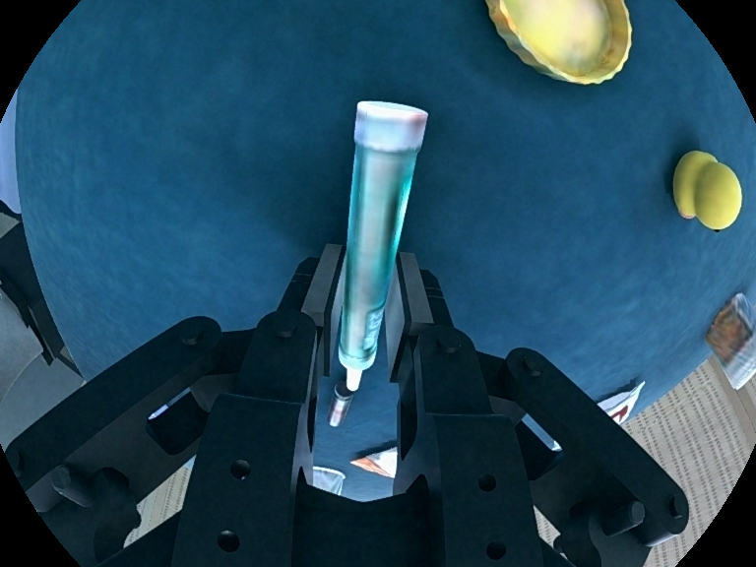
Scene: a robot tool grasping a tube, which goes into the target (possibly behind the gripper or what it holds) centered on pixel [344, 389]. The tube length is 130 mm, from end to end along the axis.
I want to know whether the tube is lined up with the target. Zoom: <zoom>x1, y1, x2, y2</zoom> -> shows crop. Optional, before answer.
<zoom>300, 340, 400, 440</zoom>
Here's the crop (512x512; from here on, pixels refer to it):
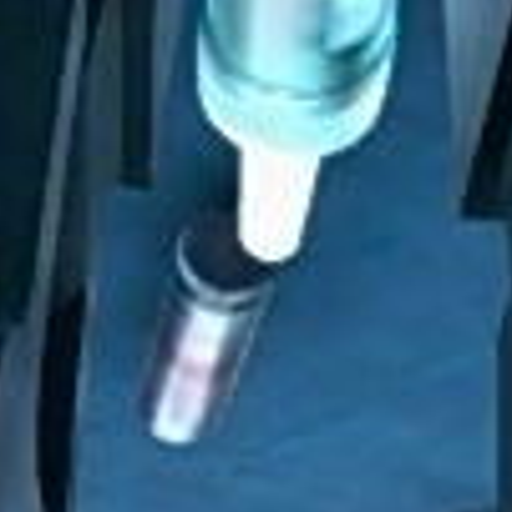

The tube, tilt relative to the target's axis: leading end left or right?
right

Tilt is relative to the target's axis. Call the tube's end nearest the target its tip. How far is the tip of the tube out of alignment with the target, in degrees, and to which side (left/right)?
5 degrees, right

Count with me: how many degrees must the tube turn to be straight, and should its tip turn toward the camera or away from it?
6 degrees, toward the camera.

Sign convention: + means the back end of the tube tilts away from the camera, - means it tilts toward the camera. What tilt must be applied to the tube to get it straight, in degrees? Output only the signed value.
+6

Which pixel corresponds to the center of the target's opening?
[229, 252]

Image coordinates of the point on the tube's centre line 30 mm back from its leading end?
[289, 86]

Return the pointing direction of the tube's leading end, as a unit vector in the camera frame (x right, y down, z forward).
[-0.13, 0.72, 0.68]

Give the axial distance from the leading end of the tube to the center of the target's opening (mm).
5.5 mm

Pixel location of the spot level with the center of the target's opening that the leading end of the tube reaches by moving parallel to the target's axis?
[261, 259]

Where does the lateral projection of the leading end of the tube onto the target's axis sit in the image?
[237, 227]

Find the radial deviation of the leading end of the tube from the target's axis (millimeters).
3.4 mm
